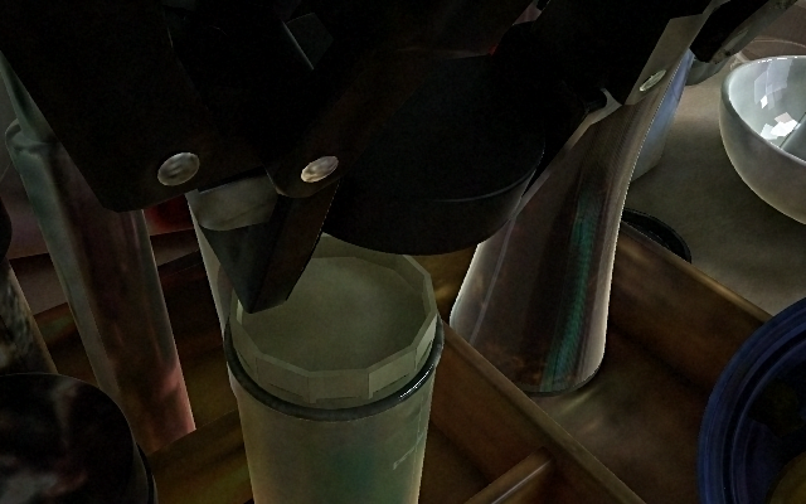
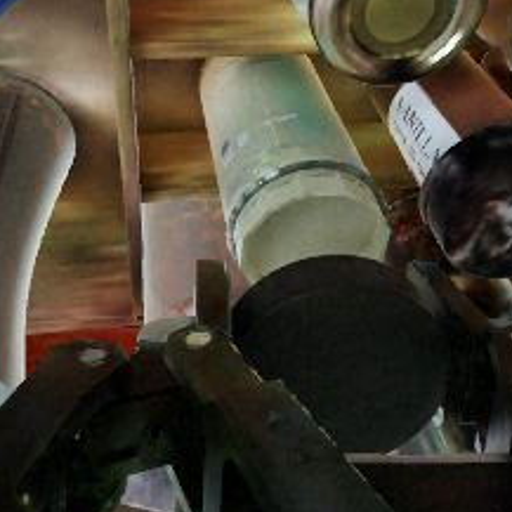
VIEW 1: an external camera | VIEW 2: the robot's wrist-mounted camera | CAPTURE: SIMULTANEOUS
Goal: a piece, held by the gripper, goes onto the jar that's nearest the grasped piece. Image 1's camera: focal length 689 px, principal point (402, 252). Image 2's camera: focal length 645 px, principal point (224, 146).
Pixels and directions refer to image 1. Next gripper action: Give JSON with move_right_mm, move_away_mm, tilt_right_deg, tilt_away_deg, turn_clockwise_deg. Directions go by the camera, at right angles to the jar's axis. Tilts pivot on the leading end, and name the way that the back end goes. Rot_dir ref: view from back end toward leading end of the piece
{"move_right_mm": -9.9, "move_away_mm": 0.7, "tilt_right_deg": -11, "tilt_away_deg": 8, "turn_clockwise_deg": 0}

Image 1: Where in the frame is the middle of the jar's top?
(334, 296)

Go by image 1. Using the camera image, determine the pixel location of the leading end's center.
(388, 146)

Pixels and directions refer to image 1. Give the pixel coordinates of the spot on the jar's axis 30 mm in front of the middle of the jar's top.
(332, 180)

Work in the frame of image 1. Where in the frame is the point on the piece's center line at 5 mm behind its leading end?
(395, 125)

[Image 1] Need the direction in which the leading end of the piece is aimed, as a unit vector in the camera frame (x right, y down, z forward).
[-0.25, 0.64, 0.73]

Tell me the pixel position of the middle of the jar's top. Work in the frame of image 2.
(315, 250)

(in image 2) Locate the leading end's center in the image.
(326, 347)

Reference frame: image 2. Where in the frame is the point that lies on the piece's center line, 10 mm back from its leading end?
(335, 378)

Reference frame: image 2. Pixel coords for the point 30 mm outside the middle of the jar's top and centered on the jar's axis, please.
(344, 335)

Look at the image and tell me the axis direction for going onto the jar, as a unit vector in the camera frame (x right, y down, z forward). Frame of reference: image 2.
[-0.13, -0.57, 0.81]

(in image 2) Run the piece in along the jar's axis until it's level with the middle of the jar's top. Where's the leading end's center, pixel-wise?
(291, 235)

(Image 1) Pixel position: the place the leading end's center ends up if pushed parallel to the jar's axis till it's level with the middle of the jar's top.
(381, 299)
